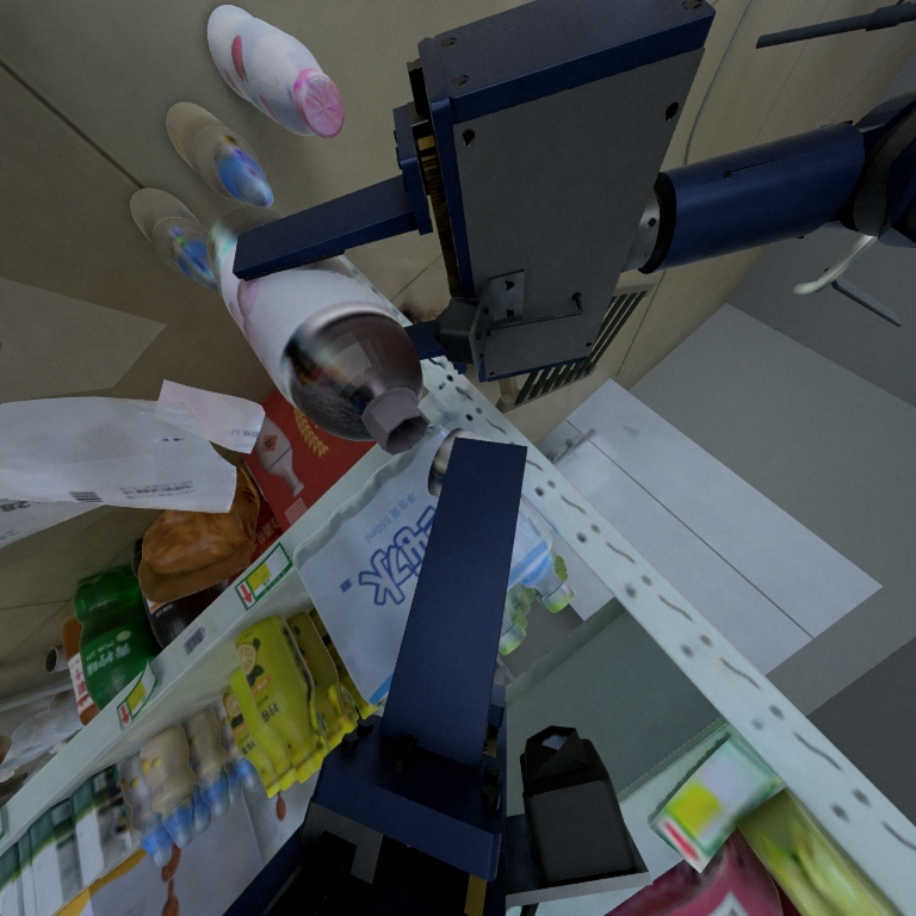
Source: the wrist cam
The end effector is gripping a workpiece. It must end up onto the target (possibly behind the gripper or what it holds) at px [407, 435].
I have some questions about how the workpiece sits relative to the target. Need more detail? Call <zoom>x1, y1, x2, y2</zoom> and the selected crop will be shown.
<zoom>350, 340, 530, 520</zoom>
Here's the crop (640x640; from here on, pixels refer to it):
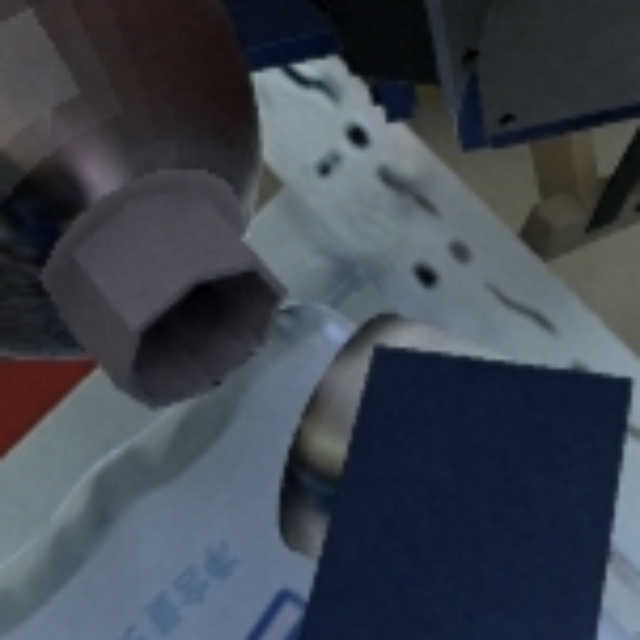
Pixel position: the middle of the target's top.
(205, 338)
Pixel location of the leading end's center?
(349, 433)
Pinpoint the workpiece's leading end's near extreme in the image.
(314, 389)
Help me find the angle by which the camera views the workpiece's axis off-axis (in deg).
70
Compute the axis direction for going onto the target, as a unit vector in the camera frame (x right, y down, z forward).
[-0.61, -0.70, 0.36]
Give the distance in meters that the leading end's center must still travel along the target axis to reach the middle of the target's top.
0.0241 m
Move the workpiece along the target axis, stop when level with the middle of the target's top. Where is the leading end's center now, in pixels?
(239, 304)
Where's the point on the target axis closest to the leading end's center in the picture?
(313, 468)
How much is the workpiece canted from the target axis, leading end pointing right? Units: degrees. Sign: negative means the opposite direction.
-24
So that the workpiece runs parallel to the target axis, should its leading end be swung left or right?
Right
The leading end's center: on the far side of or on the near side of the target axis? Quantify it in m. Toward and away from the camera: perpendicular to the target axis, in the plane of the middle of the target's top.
0.0012 m to the near side
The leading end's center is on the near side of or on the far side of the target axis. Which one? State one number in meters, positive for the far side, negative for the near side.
-0.0012
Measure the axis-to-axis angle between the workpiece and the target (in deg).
24
